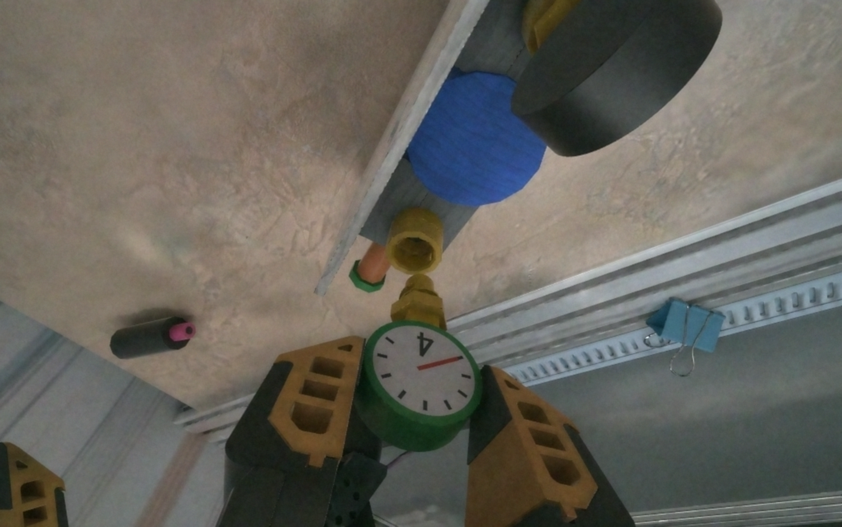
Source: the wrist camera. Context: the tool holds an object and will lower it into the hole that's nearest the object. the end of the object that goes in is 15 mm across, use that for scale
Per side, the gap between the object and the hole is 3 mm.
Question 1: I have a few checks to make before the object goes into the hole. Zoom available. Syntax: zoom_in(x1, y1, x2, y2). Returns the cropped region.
zoom_in(340, 210, 520, 390)
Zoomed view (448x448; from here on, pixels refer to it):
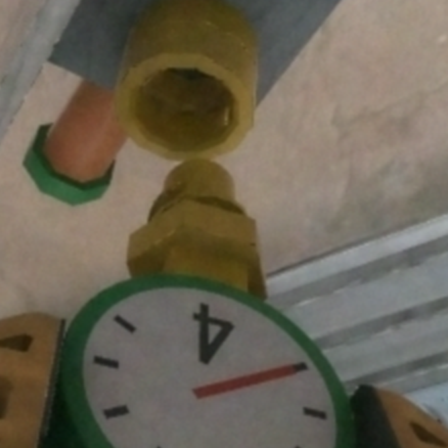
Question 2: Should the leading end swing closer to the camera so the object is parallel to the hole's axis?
Yes
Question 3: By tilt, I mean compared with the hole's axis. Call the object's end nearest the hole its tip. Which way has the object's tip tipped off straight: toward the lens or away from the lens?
Away from the lens, by 6.0°.
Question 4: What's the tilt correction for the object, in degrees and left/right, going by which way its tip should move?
3.9° right
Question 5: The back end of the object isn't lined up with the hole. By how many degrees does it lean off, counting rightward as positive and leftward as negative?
+3.9°
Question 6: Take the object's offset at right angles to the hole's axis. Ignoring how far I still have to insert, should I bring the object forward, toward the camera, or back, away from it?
I should bring it forward.
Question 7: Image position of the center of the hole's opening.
[183, 110]
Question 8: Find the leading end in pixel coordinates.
[199, 183]
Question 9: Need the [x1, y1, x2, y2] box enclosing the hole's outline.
[131, 69, 235, 149]
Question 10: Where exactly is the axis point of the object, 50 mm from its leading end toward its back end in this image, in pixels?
[196, 370]
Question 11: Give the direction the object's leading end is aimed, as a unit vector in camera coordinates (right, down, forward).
[0.01, -0.58, 0.82]
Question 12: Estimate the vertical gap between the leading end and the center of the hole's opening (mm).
10.2 mm
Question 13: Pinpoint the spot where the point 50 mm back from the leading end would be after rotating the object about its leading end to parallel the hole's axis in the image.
[172, 387]
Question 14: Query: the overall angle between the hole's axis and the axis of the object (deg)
7.1°
